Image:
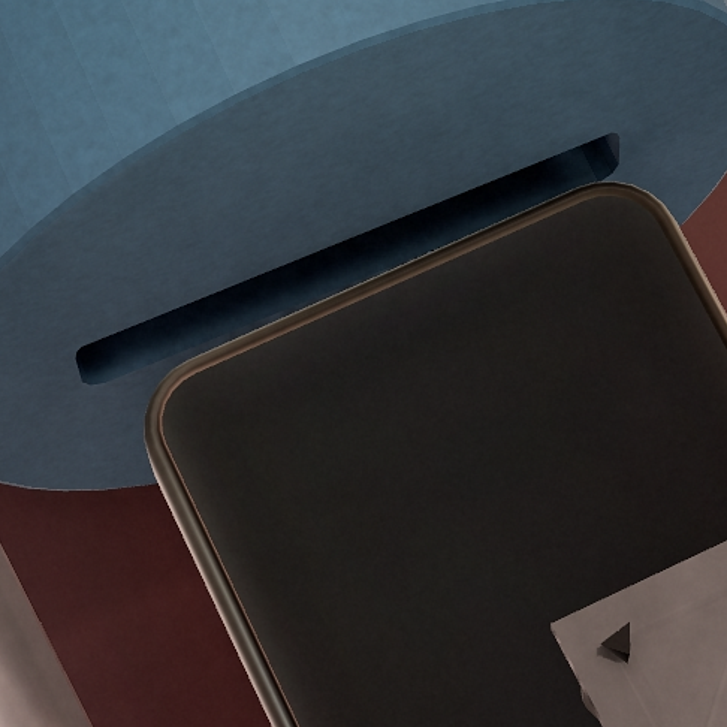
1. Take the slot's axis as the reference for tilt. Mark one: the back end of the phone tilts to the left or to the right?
right
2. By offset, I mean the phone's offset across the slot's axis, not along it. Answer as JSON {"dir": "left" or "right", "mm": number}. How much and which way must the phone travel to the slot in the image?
{"dir": "left", "mm": 3}
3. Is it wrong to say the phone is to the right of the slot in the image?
No
